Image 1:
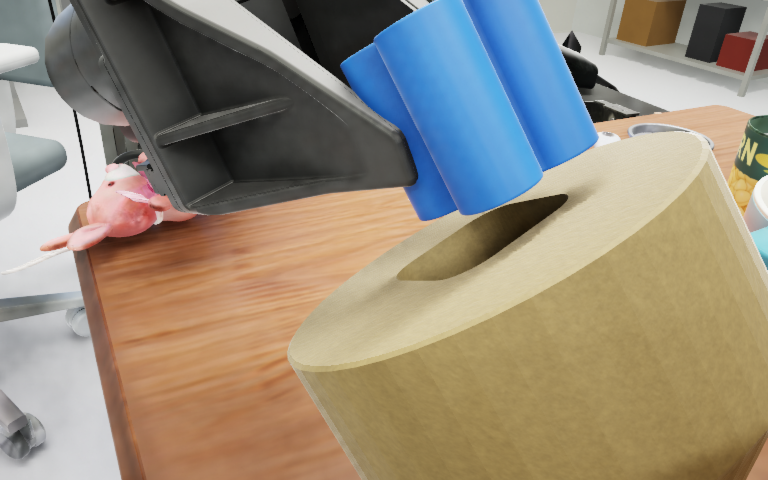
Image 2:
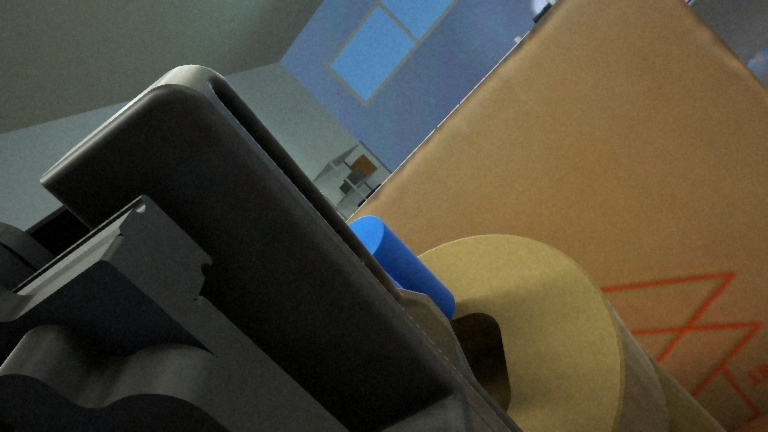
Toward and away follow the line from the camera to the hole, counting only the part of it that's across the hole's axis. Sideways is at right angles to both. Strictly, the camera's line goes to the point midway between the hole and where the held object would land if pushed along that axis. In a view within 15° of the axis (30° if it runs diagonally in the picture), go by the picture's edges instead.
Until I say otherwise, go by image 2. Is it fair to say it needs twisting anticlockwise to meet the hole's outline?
No

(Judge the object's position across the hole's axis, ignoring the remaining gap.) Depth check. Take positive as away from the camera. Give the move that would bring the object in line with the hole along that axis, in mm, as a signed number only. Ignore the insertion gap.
-12

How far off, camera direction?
12 mm too far from the camera.

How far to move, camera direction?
12 mm toward the camera.

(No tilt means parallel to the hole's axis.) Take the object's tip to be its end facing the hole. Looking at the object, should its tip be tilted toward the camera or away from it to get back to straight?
away
